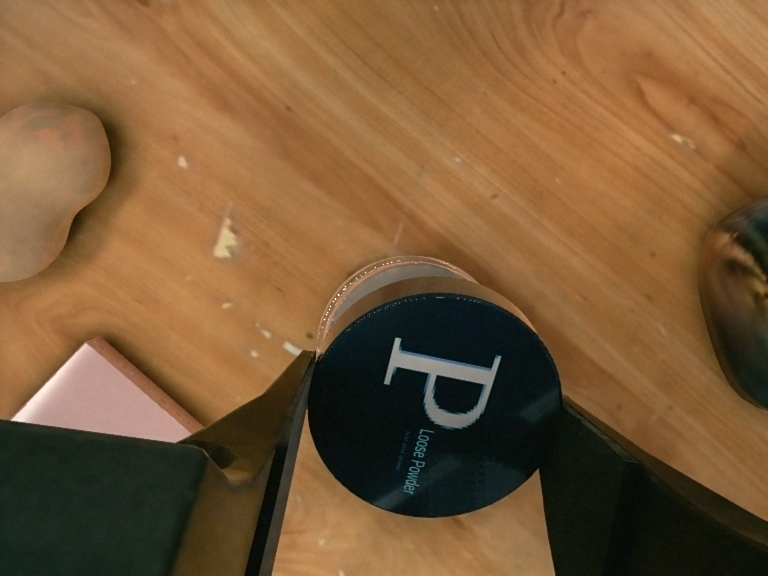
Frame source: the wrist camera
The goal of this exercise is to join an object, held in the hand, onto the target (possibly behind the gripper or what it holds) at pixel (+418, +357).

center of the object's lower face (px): (430, 387)
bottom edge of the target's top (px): (417, 451)
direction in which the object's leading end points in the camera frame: [-0.01, -0.32, 0.95]
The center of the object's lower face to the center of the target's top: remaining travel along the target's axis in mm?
Hard to tell when looking along the axis: roughly 7 to 26 mm. A side view would settle it.
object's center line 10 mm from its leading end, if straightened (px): (437, 396)
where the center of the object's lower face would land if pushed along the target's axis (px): (420, 374)
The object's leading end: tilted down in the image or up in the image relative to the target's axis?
up
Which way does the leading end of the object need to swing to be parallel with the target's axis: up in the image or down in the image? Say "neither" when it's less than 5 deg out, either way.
down
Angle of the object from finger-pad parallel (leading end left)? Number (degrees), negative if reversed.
-0.3
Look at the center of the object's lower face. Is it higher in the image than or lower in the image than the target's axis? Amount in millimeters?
5.2 mm lower
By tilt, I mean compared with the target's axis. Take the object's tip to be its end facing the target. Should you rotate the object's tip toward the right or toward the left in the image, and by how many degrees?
Toward the left, 5.2°
